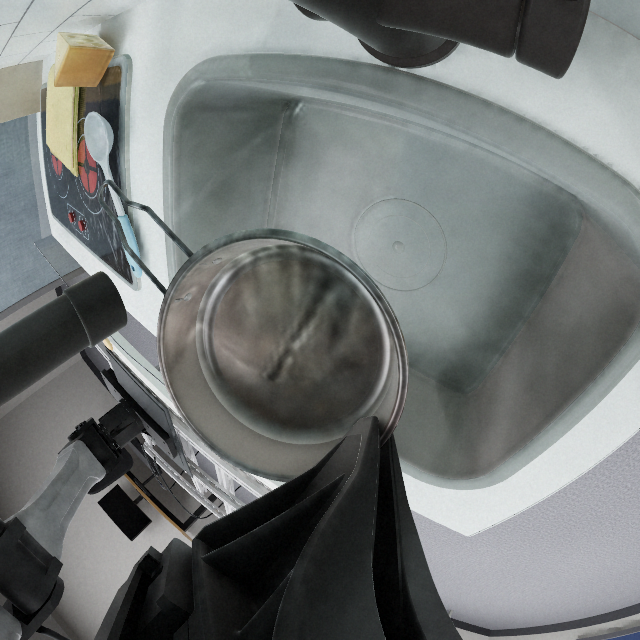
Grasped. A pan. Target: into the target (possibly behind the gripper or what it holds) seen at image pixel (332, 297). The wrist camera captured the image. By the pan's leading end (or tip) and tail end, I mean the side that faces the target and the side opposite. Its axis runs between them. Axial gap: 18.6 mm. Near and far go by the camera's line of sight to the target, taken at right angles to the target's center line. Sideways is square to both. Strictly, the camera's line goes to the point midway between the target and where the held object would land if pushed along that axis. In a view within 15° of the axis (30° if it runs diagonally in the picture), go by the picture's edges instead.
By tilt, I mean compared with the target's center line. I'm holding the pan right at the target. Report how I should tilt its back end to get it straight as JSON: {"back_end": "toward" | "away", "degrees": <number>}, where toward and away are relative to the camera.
{"back_end": "away", "degrees": 25}

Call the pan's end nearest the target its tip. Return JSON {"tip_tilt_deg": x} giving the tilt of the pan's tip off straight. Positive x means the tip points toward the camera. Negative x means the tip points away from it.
{"tip_tilt_deg": -25}

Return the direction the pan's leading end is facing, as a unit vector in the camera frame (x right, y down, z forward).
[0.24, -0.22, 0.95]

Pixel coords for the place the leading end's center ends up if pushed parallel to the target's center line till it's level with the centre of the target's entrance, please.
(312, 327)

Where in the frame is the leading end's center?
(289, 349)

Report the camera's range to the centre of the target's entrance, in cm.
13.3 cm

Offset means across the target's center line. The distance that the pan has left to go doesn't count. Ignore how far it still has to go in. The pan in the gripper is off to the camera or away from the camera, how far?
Away from the camera, 21.7 mm.

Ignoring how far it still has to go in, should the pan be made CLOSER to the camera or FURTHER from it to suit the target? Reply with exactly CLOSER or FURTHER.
CLOSER

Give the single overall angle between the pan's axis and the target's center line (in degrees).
25°
